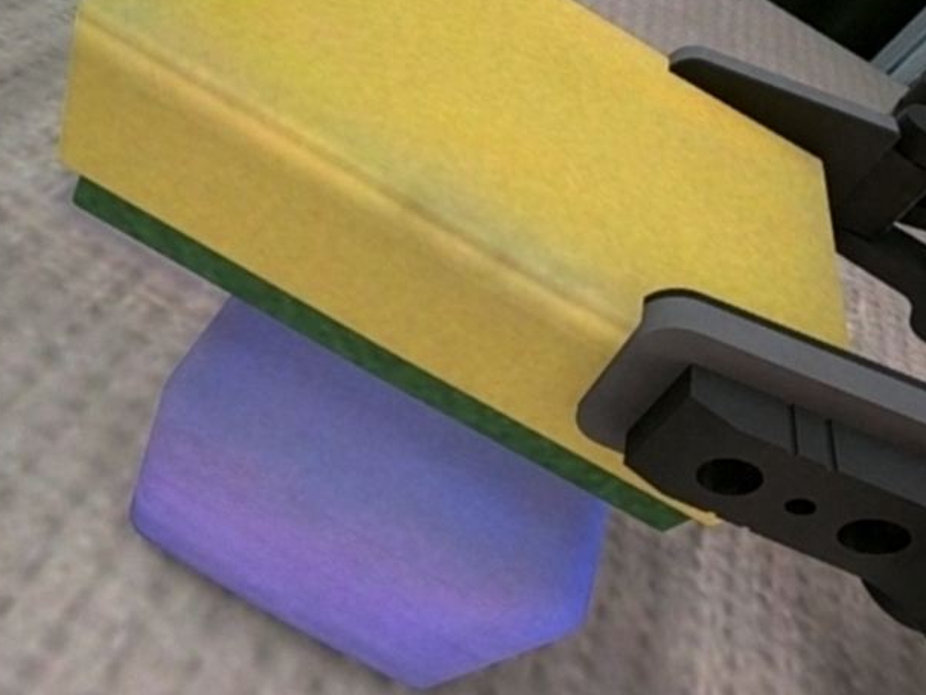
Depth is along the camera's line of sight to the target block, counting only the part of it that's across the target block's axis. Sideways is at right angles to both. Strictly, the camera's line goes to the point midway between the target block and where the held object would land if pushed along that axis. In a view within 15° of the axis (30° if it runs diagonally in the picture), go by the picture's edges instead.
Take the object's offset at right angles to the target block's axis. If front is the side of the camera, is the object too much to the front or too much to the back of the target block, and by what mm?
Too much to the back, 11 mm.

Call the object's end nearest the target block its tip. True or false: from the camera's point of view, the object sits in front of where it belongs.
False

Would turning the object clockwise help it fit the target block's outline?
Yes.

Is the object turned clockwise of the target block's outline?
No.

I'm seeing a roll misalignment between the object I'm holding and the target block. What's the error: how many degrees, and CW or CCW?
2° CCW

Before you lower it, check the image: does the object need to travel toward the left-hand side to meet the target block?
No

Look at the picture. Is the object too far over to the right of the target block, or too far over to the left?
left
